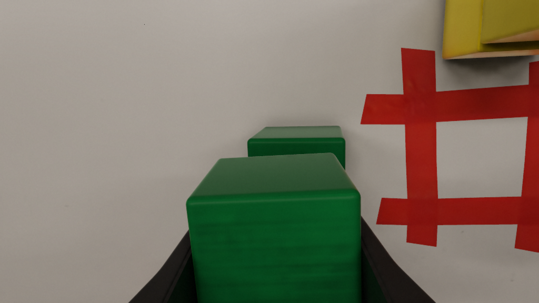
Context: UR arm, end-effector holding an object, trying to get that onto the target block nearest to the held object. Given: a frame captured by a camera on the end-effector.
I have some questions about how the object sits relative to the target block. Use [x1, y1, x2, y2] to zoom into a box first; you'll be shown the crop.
[140, 73, 370, 303]
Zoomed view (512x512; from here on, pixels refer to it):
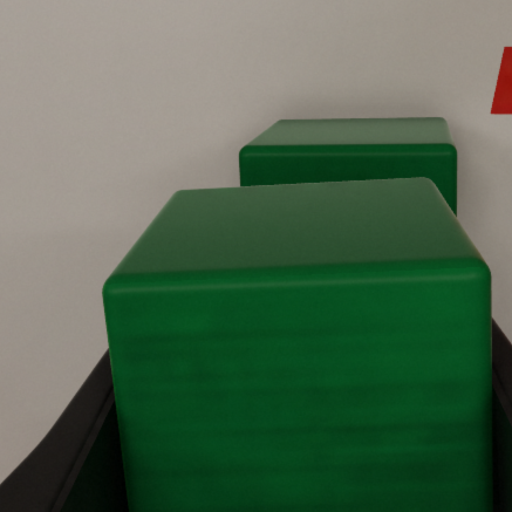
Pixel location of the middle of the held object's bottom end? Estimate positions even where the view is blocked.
(308, 303)
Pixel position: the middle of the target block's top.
(346, 253)
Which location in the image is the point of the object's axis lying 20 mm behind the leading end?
(307, 348)
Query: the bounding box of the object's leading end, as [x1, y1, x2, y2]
[172, 175, 437, 420]
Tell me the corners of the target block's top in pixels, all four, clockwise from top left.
(237, 149), (455, 147), (454, 356), (247, 348)
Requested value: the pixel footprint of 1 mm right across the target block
4.4
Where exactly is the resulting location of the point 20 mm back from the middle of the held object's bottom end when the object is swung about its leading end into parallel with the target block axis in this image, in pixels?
(291, 347)
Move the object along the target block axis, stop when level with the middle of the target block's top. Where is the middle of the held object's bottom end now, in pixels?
(325, 261)
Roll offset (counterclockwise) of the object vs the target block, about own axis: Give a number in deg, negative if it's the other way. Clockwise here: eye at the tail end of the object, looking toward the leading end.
1
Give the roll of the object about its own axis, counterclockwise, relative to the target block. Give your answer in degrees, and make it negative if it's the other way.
1
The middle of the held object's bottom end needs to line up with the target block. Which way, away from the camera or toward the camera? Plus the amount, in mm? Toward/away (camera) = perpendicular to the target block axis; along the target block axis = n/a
3.5 mm toward
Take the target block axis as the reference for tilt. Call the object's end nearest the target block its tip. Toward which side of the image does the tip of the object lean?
Left
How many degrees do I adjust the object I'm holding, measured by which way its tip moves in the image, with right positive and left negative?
8°
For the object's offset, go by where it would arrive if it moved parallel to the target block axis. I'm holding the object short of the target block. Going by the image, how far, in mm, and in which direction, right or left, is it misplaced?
3.8 mm, left
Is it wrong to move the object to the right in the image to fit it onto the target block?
No
